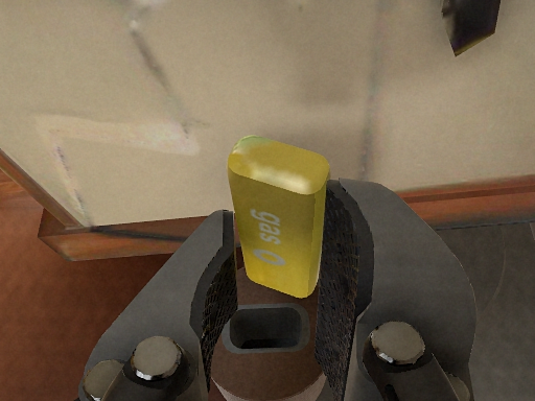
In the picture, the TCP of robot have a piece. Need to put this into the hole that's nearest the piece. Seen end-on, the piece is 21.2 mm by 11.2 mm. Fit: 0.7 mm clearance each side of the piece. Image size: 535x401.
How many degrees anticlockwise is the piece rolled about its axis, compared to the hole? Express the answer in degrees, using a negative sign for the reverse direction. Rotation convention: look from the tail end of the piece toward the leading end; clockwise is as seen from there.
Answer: -23
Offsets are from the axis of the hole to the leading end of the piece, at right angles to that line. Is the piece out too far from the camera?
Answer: Yes
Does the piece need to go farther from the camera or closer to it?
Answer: Closer to the camera, by 11 mm.
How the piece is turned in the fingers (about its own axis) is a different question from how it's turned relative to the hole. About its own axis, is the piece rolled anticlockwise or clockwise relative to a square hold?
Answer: clockwise
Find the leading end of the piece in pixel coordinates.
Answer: x=282, y=275
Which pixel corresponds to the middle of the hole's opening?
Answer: x=265, y=327
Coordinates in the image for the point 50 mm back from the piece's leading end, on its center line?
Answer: x=279, y=190
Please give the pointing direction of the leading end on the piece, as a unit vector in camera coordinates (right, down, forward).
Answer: [0.04, 0.50, 0.87]
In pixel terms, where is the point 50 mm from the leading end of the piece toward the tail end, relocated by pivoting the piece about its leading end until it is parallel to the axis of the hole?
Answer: x=278, y=190
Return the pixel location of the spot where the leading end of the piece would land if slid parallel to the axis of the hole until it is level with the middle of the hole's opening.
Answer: x=282, y=291
